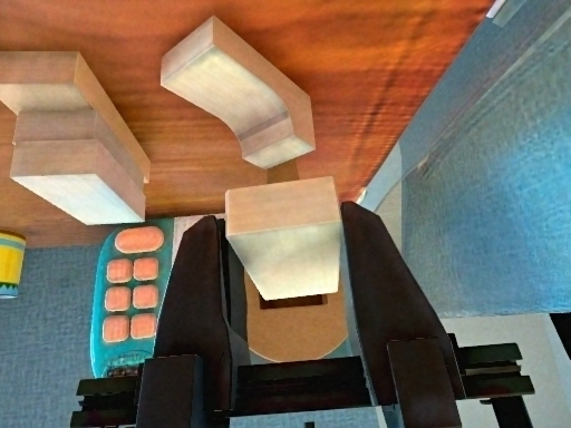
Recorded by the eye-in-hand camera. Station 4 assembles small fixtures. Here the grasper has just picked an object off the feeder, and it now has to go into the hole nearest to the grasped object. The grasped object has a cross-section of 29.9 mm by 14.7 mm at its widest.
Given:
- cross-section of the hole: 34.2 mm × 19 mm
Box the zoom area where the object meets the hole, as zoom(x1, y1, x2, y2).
zoom(230, 170, 420, 360)
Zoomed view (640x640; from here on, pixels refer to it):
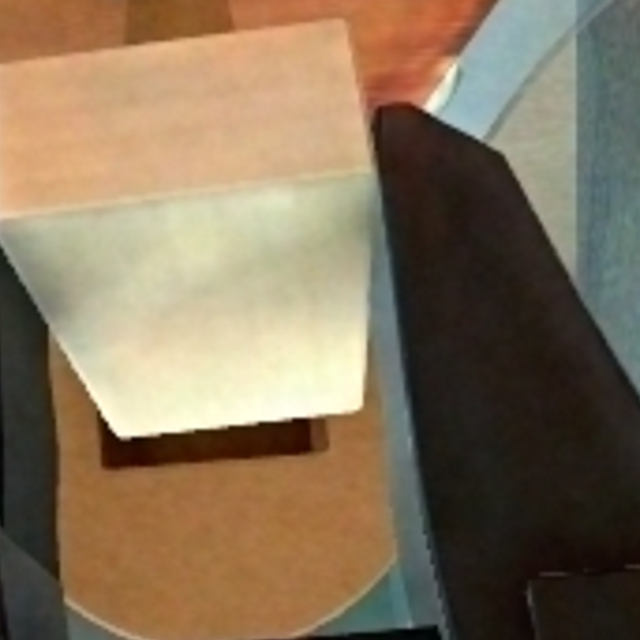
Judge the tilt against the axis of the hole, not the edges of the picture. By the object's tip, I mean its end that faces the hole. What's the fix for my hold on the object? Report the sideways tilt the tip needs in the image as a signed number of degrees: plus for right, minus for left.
-10°
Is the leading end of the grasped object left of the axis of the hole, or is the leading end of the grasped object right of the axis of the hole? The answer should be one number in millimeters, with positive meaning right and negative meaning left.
0.0
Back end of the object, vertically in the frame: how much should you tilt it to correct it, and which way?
11°, down
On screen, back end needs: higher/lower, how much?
Lower, 11°
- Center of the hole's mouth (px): (210, 395)
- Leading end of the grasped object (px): (232, 367)
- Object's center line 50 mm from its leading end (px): (188, 181)
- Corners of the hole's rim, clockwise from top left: (93, 340), (315, 324), (330, 452), (100, 470)
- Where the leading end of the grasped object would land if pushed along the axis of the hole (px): (210, 396)
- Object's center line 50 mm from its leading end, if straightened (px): (293, 287)
